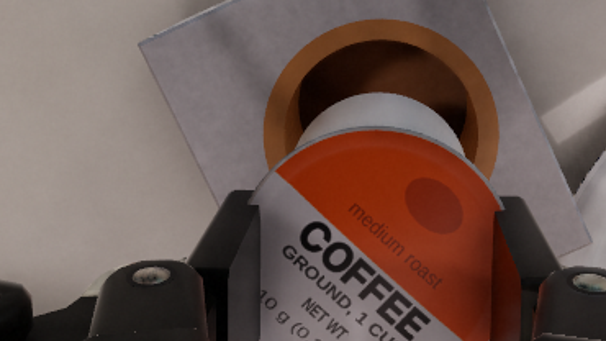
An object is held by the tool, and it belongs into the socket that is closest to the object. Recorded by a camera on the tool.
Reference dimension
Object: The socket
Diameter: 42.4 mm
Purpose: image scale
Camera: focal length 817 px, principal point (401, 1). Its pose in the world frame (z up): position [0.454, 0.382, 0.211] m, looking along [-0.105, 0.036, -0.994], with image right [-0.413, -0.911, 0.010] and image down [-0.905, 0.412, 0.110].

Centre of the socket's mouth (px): (381, 136)
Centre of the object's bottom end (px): (379, 179)
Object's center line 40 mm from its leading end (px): (375, 253)
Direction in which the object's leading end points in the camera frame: [-0.01, -0.09, 1.00]
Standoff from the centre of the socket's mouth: 3.2 mm
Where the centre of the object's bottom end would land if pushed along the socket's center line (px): (379, 174)
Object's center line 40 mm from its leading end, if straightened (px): (375, 257)
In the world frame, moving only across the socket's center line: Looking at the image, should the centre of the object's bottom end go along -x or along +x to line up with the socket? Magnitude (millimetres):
+x, 7.6 mm
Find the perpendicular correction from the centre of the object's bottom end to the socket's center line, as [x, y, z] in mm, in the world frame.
[7.6, -4.0, 0.0]
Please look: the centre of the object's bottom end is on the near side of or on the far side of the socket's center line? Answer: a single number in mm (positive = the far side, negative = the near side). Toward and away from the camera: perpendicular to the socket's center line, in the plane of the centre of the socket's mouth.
8.6
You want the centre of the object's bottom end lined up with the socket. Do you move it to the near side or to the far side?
Near side
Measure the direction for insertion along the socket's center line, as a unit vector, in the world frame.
[0.00, 0.00, -1.00]
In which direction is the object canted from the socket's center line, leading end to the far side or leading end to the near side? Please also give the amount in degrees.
Far side, 1°
